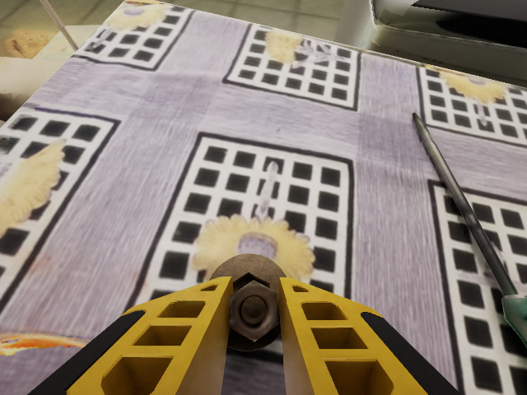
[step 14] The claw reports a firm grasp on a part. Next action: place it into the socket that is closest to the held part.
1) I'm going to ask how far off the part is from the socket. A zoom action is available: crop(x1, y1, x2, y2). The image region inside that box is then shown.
crop(200, 250, 330, 380)
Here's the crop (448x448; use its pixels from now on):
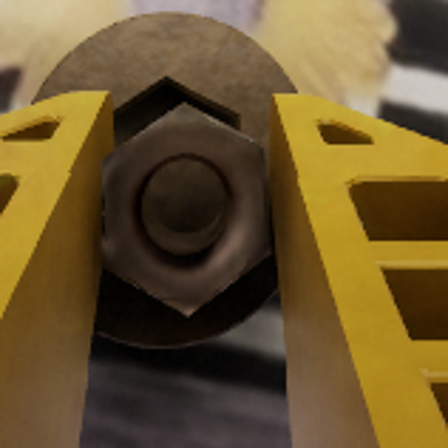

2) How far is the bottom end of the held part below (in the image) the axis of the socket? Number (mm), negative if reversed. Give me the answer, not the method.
3

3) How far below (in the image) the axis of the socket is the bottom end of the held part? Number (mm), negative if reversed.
3

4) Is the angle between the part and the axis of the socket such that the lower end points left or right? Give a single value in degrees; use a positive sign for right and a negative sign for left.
2

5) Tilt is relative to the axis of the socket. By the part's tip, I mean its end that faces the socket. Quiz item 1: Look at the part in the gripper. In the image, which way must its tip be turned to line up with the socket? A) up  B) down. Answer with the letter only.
B

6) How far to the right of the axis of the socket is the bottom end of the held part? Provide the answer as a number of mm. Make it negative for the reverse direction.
3

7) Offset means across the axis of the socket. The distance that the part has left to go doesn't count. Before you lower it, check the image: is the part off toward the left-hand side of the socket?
No

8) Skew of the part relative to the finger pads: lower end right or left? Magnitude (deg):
1 deg left
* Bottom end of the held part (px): (186, 191)
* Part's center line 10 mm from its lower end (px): (184, 203)
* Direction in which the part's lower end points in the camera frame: [-0.02, 0.32, 0.95]
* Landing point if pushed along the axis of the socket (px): (186, 191)
